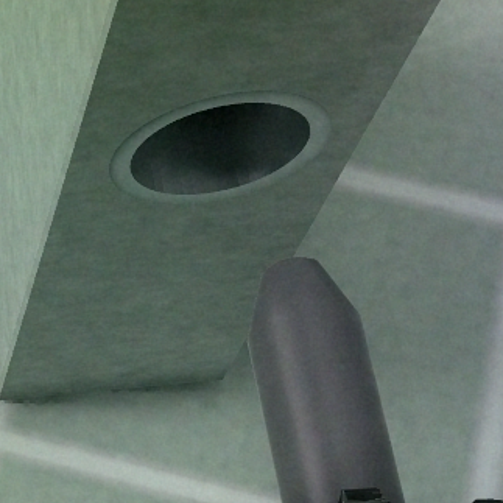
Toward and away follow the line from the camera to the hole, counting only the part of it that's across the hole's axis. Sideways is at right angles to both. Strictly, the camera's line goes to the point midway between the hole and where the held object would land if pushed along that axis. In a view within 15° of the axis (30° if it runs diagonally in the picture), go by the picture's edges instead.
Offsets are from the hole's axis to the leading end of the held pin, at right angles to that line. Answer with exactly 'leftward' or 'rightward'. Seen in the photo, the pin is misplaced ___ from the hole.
rightward

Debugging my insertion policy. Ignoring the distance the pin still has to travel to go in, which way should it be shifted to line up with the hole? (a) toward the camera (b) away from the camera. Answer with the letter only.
b

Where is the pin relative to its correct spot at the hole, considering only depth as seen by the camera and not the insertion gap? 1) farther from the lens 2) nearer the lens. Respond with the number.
2
